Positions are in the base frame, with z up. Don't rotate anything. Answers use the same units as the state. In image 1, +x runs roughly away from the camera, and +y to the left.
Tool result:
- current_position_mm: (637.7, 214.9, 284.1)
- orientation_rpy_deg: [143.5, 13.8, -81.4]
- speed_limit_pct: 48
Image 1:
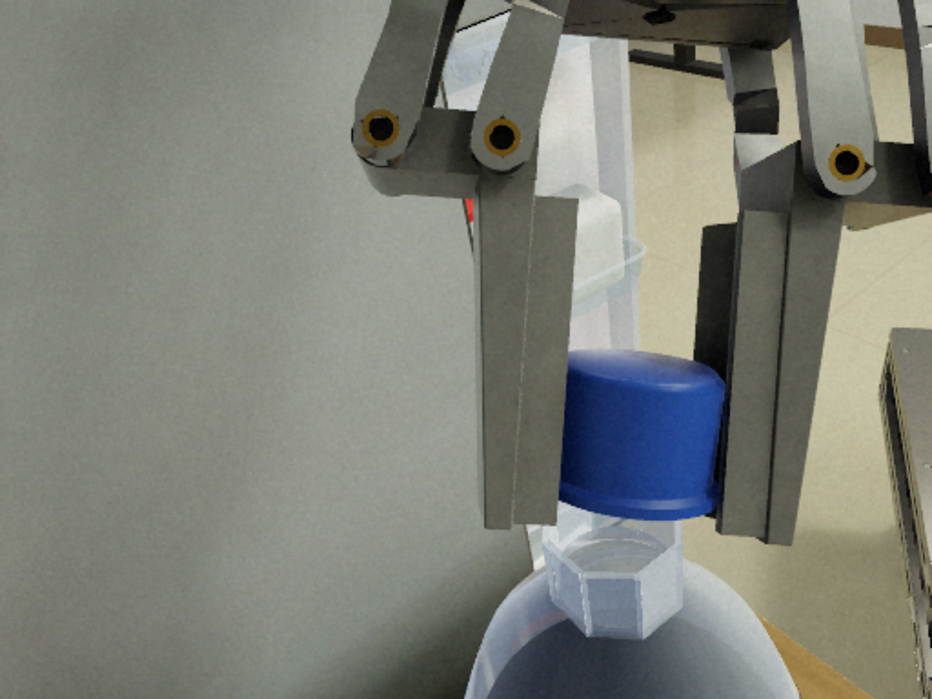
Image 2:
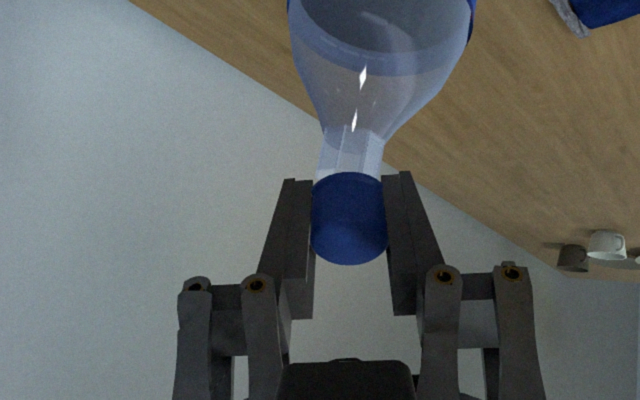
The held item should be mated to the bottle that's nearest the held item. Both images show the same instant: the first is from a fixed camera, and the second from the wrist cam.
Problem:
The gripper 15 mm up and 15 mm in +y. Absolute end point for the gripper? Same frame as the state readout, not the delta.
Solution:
(637.7, 229.9, 299.1)
